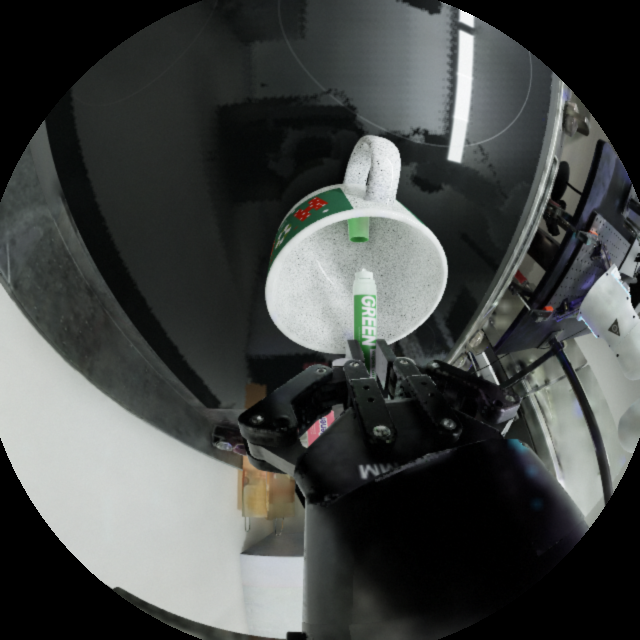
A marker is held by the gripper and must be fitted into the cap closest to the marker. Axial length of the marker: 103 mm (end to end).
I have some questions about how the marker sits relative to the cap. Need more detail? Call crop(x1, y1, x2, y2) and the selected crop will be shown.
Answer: crop(280, 230, 420, 370)
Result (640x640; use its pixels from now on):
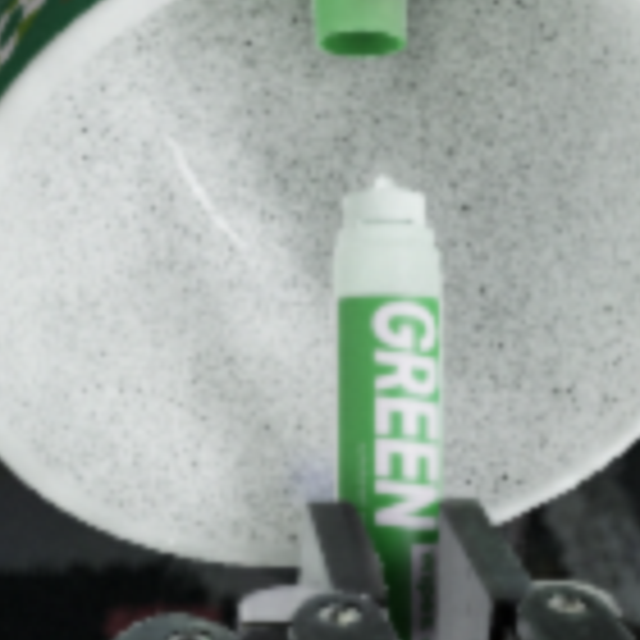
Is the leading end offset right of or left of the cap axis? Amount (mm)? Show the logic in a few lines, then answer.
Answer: Leading end at (383, 176), cap at (360, 43)
Gap along the axis ≈ 24.9 mm
Pushed straight in, it lands at (381, 36)
Its miss has a component of 20.8 px right
Scale that way ≈ 5.76 px/mm
Offset = 20.8 / 5.76 = 3.6 mm
=> Right, 3.6 mm
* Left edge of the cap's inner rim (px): (319, 44)
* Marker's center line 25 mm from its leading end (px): (387, 325)
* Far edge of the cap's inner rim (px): (361, 56)
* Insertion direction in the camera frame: [0.02, -1.00, -0.01]
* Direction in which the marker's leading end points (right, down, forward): [0.00, -1.00, 0.02]
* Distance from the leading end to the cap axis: 5.4 mm
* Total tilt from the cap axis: 2°
